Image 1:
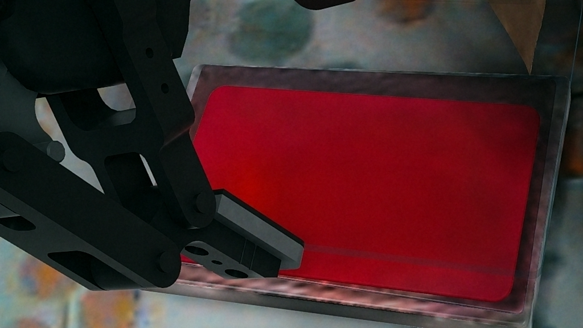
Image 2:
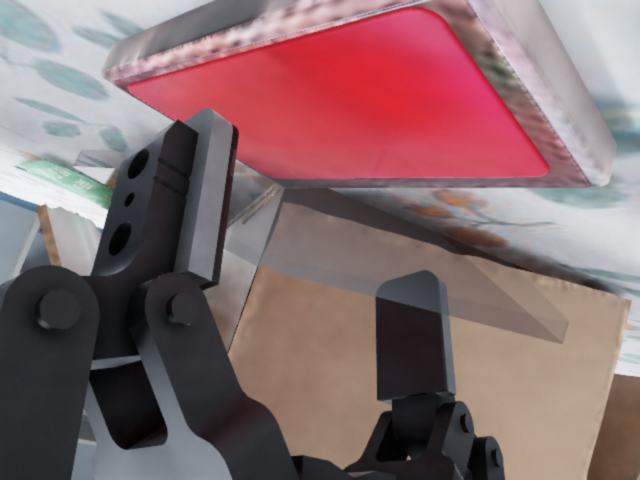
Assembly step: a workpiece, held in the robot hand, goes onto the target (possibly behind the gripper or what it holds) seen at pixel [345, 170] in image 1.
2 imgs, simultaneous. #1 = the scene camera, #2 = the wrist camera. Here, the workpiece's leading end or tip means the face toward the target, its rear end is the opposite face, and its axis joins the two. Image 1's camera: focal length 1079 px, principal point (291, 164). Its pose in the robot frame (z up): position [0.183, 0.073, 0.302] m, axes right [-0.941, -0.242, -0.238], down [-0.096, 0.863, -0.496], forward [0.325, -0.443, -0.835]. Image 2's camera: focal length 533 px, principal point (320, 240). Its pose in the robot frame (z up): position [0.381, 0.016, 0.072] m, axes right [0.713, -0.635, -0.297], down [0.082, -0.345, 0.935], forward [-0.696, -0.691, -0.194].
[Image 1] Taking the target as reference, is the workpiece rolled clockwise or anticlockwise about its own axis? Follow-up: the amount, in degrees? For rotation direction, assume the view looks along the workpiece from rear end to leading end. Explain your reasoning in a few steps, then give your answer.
Across its leading end, its midline runs from (140, 98) to (566, 136)
Matched to the target, that would run from (141, 94) to (565, 140)
So it's rolled about 1° anticlockwise
Final answer: 1° anticlockwise
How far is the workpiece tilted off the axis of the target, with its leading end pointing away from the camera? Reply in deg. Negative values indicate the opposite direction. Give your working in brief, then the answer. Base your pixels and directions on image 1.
Leading end at (341, 116)
10 mm back along its center line: (336, 99)
If it were straight, that would be at (334, 97)
The difference has a component of 2.4 px nearer to the camera
At about 2.87 px/mm, that's 2.4 / 2.87 = 0.8 mm
Its rear end leans asin(0.8 / 10) = 5° that way, so its leading end points further from the camera
Final answer: 5
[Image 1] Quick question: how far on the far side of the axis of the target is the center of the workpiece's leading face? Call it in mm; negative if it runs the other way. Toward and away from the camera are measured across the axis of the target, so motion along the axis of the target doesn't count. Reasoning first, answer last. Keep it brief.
Image 1: leading end at (341, 116), target at (345, 170)
Image 2: leading end at (297, 228), target at (328, 135)
Let g be the gap along the axis, d the offset away from image 1's camera, and s the offset to the right in image 1
s ≈ 4.9 mm
In image 1 it looks 14.9 mm out along the axis: 0.53 g + 0.85 d - 0.01 s = 14.9
In image 2 it looks 26.9 mm out along the axis: 0.93 g + 0.07 d + 0.37 s = 26.9
Solving: g = 26.9 mm, d = 0.8 mm
Final answer: 0.8
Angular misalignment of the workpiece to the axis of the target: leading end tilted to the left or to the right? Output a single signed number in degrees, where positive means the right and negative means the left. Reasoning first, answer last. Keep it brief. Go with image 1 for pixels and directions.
Leading end at (341, 116)
10 mm back along its center line: (336, 99)
If it were straight, that would be at (334, 97)
The difference has a component of 0.3 px to the right
At about 3.53 px/mm, that's 0.3 / 3.53 = 0.1 mm
Its rear end leans asin(0.1 / 10) = 1° that way, so its leading end points to the left
Final answer: -1
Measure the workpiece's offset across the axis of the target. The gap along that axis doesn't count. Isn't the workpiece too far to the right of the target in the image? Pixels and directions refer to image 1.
Yes
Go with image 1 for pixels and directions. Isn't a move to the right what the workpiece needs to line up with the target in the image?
No
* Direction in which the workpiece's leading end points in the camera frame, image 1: [0.21, 0.43, 0.88]
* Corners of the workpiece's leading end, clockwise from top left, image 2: (76, 150), (394, 148), (579, 328), (265, 255)
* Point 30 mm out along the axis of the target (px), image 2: (295, 235)
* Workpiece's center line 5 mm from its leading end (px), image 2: (290, 244)
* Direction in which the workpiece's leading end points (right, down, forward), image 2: [0.37, -0.90, 0.20]
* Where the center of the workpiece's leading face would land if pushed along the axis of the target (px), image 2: (325, 141)
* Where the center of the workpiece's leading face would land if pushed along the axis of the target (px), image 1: (359, 162)
